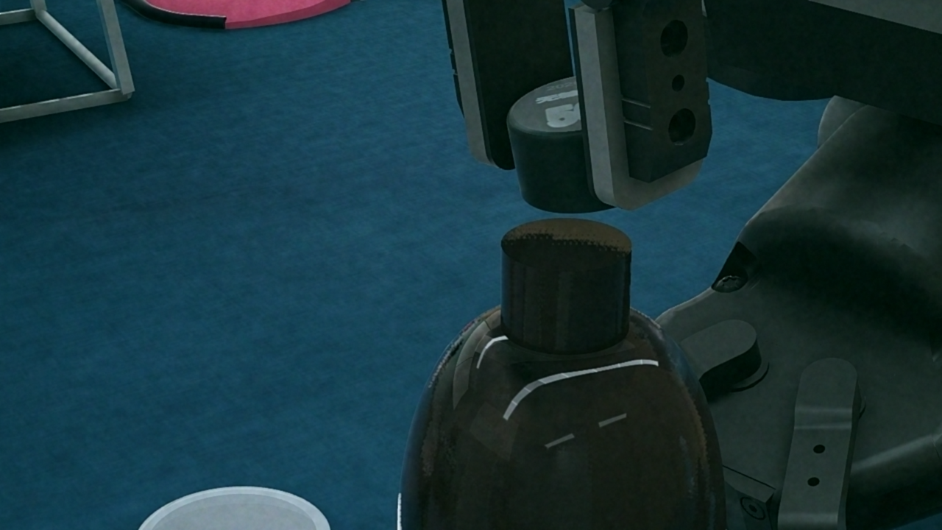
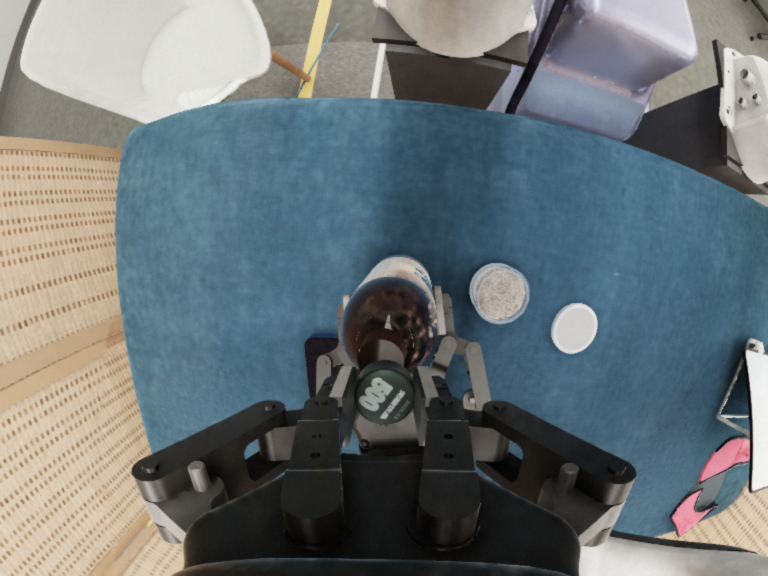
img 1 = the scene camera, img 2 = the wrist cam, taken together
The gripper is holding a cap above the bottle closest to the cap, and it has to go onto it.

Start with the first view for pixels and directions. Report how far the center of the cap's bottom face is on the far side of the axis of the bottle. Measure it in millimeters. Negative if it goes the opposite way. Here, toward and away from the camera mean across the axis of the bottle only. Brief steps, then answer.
The first view: leading end at [594, 179], bottle at [566, 243]
The second view: leading end at [384, 386], bottle at [380, 361]
Let g be the gap along the axis, d the offset away from the first view's camera, and s the offset to the right in the first view
s ≈ 5.1 mm
In the first view it looks 11.9 mm out along the axis: 0.91 g + 0.42 d = 11.9
In the second view it looks 5.3 mm across the axis (right is positive): 0.88 d - 0.47 s = 5.3
Solving: g = 9.0 mm, d = 8.7 mm
So: 8.7

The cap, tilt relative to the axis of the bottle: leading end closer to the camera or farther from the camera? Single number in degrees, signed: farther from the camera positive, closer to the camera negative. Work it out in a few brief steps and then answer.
Leading end at [594, 179]
10 mm back along its center line: [586, 130]
If it were straight, that would be at [595, 129]
The difference has a component of 0.7 px closer to the camera
At about 2.0 px/mm, that's 0.7 / 2.0 = 0.4 mm
Its back end leans asin(0.4 / 10) = 2° that way, so its leading end points farther from the camera
So: 2
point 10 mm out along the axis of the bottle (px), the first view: [566, 193]
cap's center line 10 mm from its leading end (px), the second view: [384, 394]
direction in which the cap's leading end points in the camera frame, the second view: [0.01, -0.05, 1.00]
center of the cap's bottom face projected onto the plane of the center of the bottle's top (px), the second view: [386, 378]
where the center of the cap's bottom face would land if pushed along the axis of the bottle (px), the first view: [594, 224]

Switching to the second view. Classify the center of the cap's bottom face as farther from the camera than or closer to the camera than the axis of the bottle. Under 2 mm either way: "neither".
farther

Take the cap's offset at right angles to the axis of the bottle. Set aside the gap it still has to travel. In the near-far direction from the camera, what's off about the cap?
It's too far from the camera.
